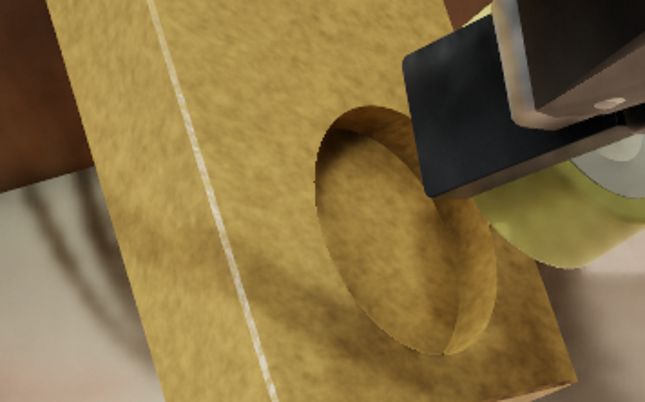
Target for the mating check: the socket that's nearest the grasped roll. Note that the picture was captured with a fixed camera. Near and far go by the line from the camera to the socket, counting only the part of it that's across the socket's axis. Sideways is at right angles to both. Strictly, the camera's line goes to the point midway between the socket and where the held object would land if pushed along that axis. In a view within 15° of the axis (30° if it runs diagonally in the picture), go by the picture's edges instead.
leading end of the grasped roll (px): (521,148)
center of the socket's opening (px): (409,227)
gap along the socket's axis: 26.7 mm
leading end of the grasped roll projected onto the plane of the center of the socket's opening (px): (409,212)
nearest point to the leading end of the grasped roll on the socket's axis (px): (522,164)
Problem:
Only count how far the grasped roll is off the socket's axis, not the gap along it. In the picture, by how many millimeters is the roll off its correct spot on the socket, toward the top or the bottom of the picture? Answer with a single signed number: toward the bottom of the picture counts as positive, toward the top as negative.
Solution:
-2.2 mm
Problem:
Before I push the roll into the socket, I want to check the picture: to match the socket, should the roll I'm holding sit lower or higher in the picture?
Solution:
lower
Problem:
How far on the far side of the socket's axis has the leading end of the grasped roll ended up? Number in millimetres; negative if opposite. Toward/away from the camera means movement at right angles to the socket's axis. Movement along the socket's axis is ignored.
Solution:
1.8
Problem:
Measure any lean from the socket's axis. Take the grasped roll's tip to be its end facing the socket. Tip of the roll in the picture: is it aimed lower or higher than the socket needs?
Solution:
lower
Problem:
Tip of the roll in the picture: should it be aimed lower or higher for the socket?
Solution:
higher
